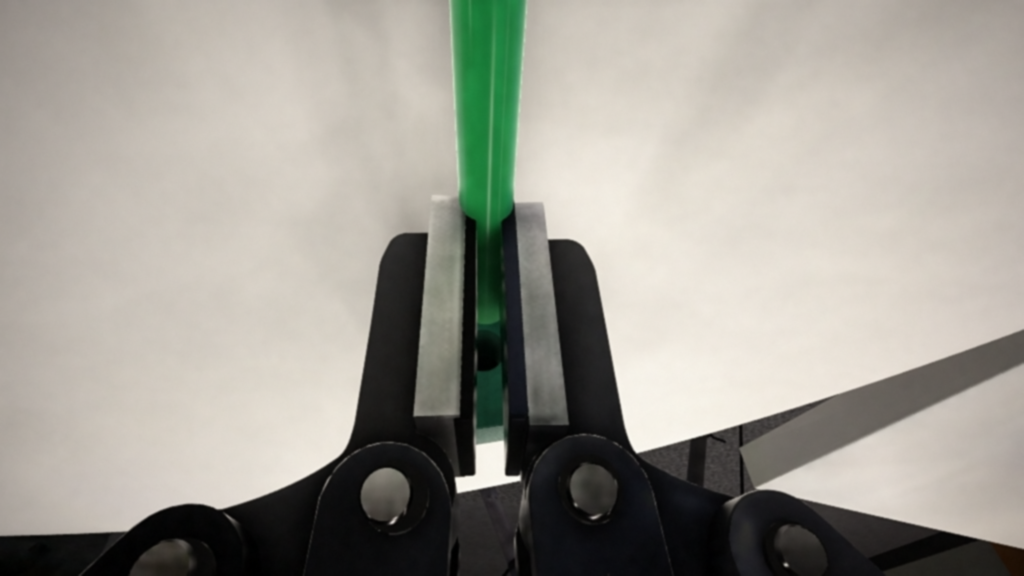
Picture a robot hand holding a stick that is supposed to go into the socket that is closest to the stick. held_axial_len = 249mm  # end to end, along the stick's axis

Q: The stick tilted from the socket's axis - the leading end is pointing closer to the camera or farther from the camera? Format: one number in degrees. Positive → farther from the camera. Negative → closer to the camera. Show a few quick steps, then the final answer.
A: If it were straight, the stick would be seen about 20° from end-on
It's seen about 36° from end-on
Its back end leans 36 - 20 = 16° farther from the camera, so its leading end points closer to the camera
Final answer: -16
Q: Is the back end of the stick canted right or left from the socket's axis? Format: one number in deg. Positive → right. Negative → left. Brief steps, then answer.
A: Leading end at [485, 306]
50 mm back along its center line: [493, 44]
If it were straight, that would be at [490, 134]
The difference has a component of 1.2 px right
At about 9.64 px/mm, that's 1.2 / 9.64 = 0.1 mm
Its back end leans asin(0.1 / 50) = 0° that way
Final answer: 0
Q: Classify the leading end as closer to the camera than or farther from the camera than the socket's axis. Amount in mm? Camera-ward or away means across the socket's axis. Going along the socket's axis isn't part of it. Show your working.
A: Leading end at [485, 306], socket at [482, 350]
Gap along the axis ≈ 22.9 mm
Pushed straight in, it lands at [484, 339]
Its miss has a component of 10.3 px farther from the camera
Scale that way ≈ 4.18 px/mm
Offset = 10.3 / 4.18 = 2.5 mm
Final answer: farther, 2.5 mm
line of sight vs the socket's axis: 15 degrees
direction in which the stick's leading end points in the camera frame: [-0.06, 0.61, 0.79]
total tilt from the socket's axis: 16 degrees
